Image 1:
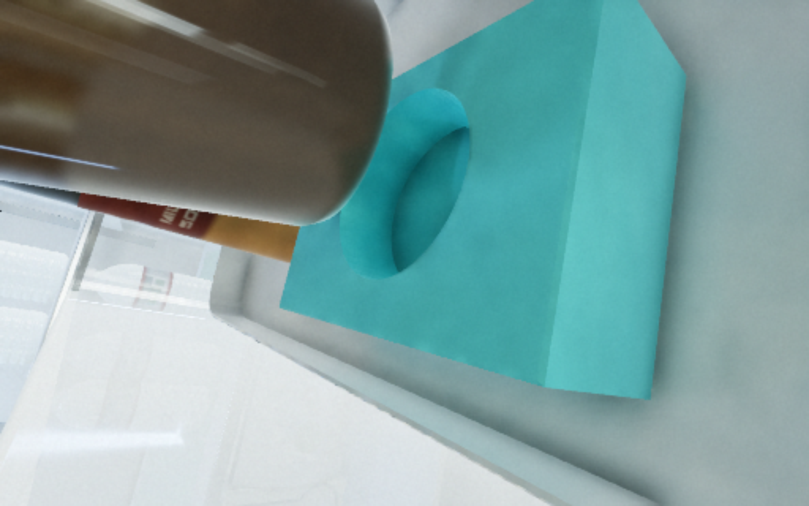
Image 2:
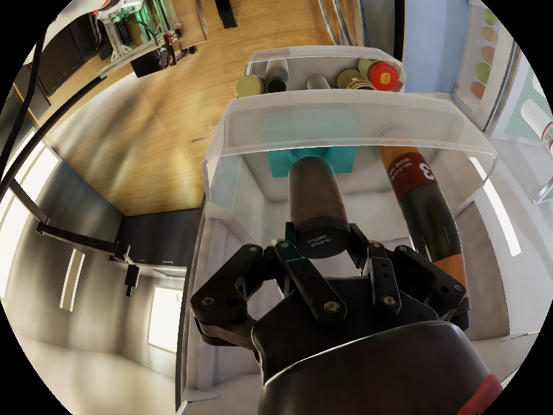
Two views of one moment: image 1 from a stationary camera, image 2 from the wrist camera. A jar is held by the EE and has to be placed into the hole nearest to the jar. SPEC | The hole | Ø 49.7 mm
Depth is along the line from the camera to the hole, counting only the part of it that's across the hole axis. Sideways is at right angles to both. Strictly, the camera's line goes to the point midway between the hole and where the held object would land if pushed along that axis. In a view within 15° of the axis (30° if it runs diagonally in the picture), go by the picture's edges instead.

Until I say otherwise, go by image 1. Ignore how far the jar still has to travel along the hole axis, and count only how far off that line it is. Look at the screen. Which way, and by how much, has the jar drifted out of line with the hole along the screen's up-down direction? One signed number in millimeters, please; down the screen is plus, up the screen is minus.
-7.4 mm
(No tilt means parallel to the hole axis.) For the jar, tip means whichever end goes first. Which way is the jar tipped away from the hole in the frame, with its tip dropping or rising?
rising
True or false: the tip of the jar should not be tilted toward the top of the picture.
True
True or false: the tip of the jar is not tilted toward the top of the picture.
False
